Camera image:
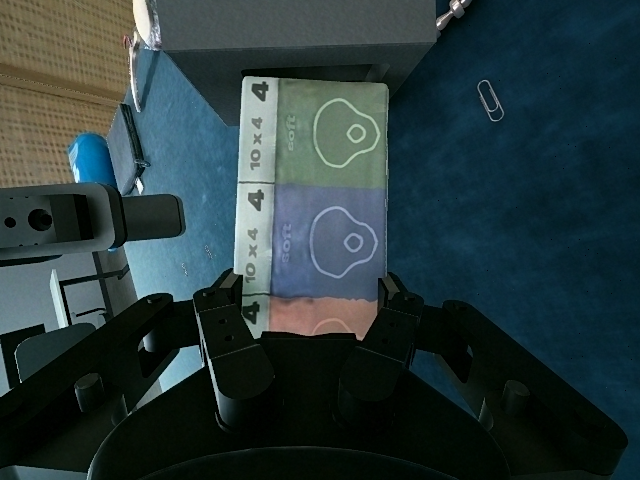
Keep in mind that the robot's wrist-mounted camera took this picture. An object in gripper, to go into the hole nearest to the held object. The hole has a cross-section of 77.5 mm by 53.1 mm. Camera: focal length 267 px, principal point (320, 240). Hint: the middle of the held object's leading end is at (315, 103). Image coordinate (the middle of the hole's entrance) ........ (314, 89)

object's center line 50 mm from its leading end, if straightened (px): (321, 189)
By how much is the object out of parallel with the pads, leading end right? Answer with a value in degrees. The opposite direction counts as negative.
0
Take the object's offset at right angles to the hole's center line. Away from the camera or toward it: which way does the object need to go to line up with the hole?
away
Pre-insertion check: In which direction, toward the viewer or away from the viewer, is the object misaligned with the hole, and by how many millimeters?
Toward the viewer, 4.9 mm
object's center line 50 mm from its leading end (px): (312, 187)
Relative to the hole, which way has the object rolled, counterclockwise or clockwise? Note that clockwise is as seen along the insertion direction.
counterclockwise
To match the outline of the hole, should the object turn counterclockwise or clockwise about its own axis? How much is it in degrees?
clockwise, 3°
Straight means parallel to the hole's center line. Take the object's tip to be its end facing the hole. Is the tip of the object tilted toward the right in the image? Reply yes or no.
yes
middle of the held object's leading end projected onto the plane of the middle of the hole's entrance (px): (314, 86)
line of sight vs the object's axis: 61°
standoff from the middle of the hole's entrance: 9.7 mm
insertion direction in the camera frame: [-0.08, -0.99, -0.11]
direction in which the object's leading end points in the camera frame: [0.03, -1.00, 0.04]
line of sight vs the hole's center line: 67°
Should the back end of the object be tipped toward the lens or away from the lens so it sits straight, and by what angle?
Away from the lens, 9°
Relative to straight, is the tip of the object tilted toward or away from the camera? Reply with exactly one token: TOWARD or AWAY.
AWAY
